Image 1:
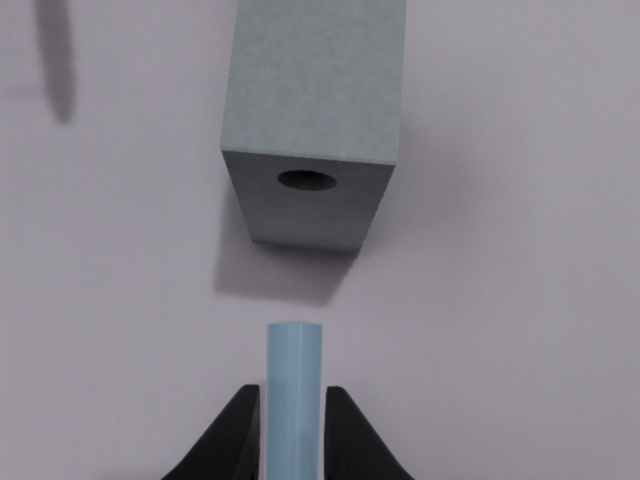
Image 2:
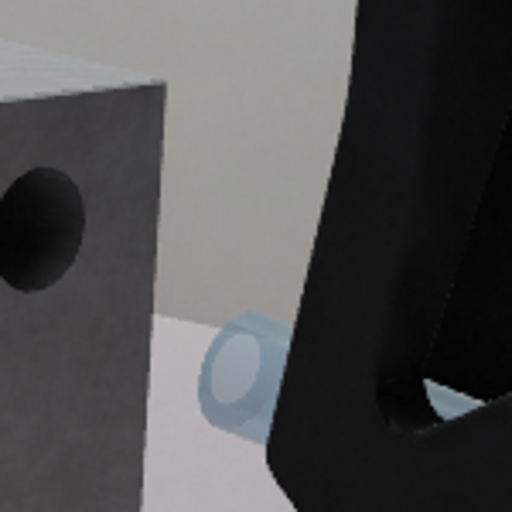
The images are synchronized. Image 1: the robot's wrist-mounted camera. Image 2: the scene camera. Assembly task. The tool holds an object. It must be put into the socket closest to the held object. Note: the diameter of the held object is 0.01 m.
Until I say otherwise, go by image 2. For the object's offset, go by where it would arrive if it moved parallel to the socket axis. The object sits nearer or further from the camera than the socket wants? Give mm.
Further, 2.0 mm.

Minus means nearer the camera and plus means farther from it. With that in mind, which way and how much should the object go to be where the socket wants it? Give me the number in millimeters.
-2.0 mm

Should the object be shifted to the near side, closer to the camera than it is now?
Yes

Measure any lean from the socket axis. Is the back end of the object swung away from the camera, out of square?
Yes

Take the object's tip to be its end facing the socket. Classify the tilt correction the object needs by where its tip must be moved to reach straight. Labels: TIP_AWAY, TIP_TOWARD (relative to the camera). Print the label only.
TIP_AWAY

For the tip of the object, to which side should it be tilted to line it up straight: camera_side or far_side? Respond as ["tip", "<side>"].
["tip", "far_side"]

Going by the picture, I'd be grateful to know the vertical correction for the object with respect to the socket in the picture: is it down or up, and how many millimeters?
Up, 6.4 mm

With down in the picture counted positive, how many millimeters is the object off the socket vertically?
6.4 mm

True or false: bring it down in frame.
False

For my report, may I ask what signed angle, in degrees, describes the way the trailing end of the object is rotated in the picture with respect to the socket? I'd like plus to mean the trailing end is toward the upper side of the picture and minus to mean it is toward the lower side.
-4°
